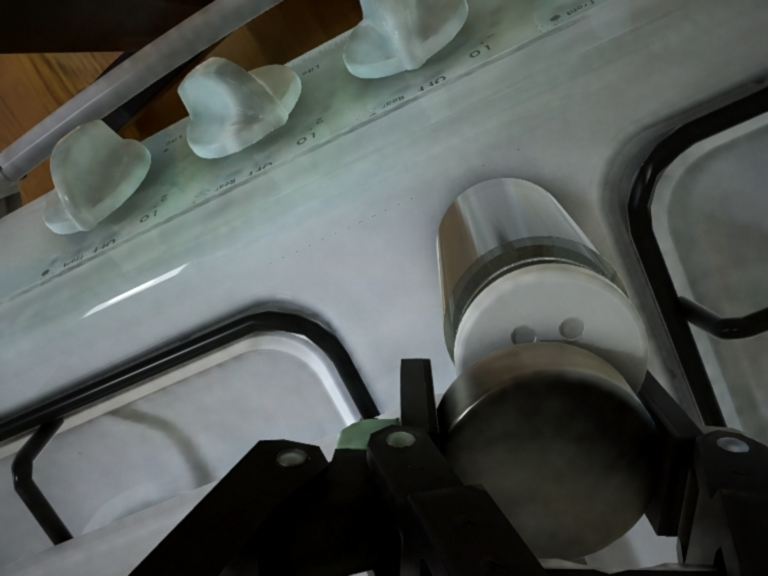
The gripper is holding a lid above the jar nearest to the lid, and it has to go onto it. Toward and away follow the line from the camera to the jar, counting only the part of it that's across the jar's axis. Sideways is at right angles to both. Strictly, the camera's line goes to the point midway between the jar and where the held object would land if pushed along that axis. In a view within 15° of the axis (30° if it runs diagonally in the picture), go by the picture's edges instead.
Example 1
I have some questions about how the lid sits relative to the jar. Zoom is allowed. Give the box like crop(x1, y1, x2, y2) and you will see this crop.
crop(318, 126, 768, 576)
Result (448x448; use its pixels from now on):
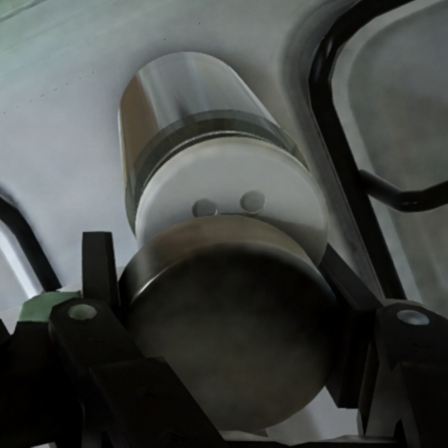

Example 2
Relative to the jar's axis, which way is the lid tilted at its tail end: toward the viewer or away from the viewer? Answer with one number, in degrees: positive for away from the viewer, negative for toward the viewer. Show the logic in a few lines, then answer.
If it were straight, the lid would be seen about 32° from end-on
It's seen about 33° from end-on
Its tail end leans 33 - 32 = 1° away from the viewer, so its leading end points toward the viewer
Answer: 1

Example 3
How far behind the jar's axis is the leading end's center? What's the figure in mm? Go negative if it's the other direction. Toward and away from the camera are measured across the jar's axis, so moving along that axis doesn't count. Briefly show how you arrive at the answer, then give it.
Leading end at (215, 308), jar at (232, 236)
Gap along the axis ≈ 1.7 mm
Pushed straight on, it lands at (214, 304)
Its miss has a component of 60.0 px away from the viewer
Scale that way ≈ 4.28 px/mm
Offset = 60.0 / 4.28 = 14.0 mm
Answer: 14.0

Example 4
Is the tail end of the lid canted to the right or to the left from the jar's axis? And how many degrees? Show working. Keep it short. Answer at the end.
Leading end at (215, 308)
10 mm back along its center line: (225, 335)
If it were straight, that would be at (222, 335)
The difference has a component of 2.6 px to the right
At about 5.13 px/mm, that's 2.6 / 5.13 = 0.5 mm
Its tail end leans asin(0.5 / 10) = 3° that way, so its leading end points to the left
Answer: right, 3°

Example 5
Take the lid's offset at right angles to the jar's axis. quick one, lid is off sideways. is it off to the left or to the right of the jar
to the left

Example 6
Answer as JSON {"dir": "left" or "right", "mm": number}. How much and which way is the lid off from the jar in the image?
{"dir": "left", "mm": 8.1}

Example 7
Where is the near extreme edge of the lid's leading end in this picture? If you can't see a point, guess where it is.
(184, 219)

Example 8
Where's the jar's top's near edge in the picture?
(205, 150)

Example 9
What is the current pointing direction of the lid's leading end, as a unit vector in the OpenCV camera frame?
[0.00, -0.33, 0.94]

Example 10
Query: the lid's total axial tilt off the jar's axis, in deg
3°
